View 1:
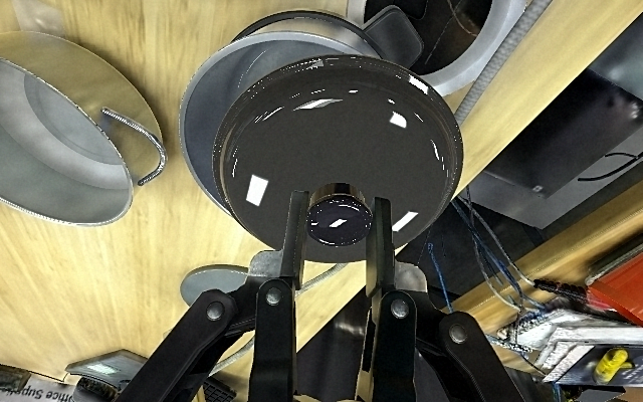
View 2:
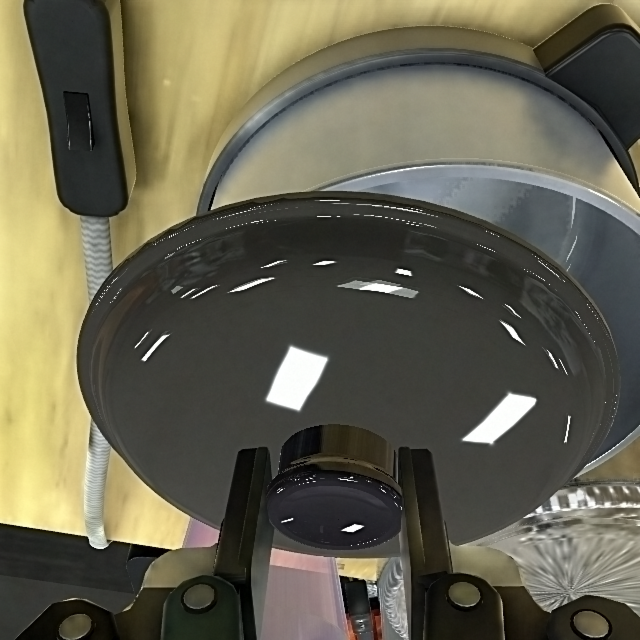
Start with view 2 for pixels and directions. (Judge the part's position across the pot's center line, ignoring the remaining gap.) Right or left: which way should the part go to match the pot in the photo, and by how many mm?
Right, 20.8 mm
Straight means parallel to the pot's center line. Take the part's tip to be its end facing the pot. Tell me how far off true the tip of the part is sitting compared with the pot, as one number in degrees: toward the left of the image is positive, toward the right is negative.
-4°
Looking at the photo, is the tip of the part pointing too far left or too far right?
It's pointing too far right.
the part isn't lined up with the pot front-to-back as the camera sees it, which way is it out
forward, toward the camera
